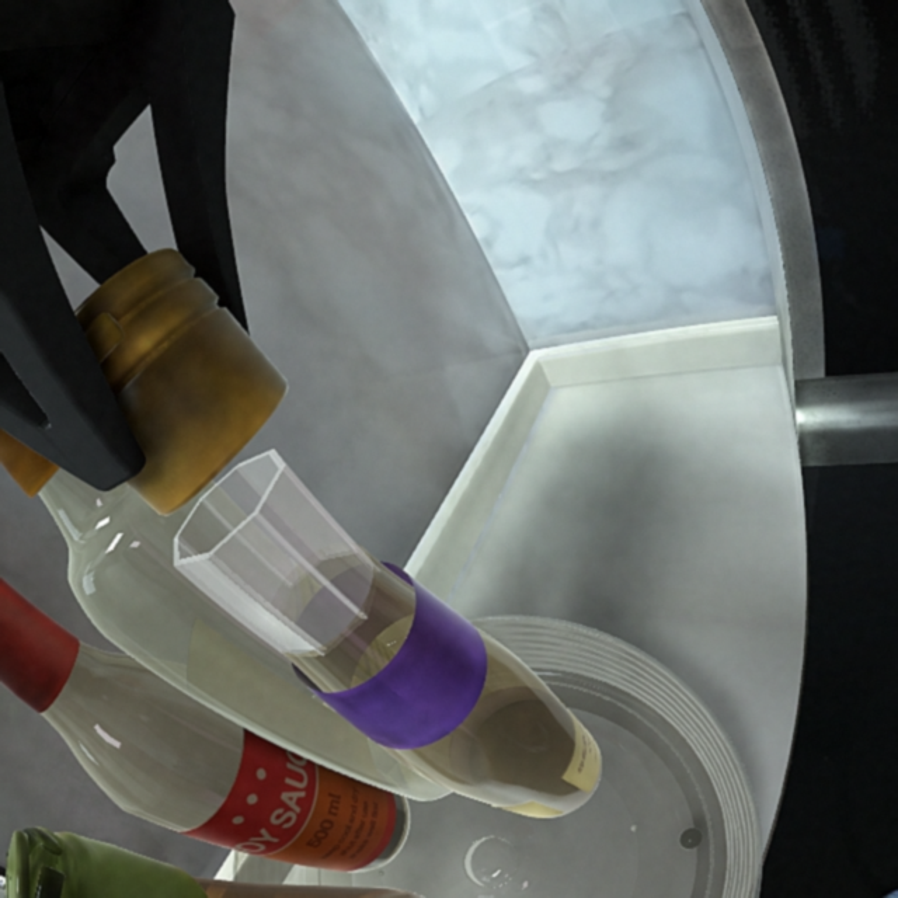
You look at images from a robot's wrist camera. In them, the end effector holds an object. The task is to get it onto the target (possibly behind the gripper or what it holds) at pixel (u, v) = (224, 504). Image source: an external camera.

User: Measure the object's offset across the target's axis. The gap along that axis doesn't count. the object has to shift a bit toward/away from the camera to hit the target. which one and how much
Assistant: toward, 4 mm

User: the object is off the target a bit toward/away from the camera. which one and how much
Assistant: away, 4 mm

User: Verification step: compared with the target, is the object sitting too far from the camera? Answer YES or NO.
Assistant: YES

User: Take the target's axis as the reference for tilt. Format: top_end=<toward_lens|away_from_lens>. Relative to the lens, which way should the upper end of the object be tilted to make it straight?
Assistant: top_end=toward_lens

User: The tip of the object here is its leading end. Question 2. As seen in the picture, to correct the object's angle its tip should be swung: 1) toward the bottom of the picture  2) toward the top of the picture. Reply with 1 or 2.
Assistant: 1

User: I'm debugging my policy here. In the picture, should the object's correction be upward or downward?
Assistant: Downward
